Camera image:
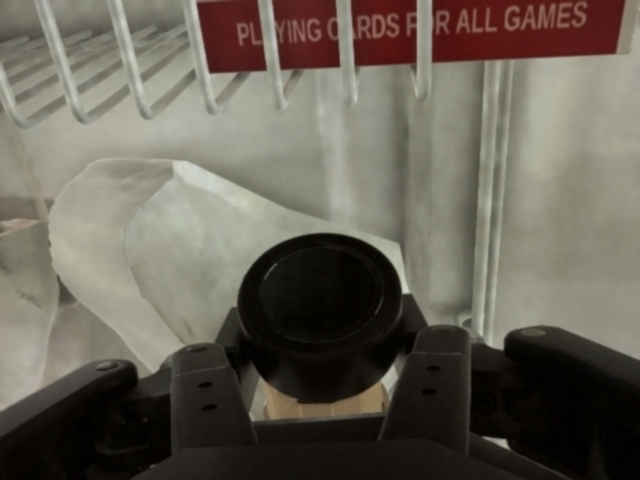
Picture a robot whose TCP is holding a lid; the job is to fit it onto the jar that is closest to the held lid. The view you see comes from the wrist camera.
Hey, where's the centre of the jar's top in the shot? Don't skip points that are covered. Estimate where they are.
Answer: (321, 363)
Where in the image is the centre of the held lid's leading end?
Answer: (324, 333)
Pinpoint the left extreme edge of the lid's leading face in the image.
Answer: (248, 342)
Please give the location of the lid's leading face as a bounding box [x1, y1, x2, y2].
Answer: [248, 277, 400, 402]
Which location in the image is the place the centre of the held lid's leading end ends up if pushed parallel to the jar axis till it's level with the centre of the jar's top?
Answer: (328, 379)
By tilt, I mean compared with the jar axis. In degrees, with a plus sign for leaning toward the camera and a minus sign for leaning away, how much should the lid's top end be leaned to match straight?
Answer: -16°
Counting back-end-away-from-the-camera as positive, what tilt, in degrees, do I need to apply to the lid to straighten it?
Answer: 16 degrees
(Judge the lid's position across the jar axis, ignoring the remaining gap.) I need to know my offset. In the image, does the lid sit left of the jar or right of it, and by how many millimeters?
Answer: Right of it, 2 mm
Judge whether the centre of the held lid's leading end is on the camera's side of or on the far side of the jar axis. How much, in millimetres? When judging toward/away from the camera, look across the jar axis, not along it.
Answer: Camera's side, 8 mm
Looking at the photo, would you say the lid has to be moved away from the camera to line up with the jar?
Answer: Yes
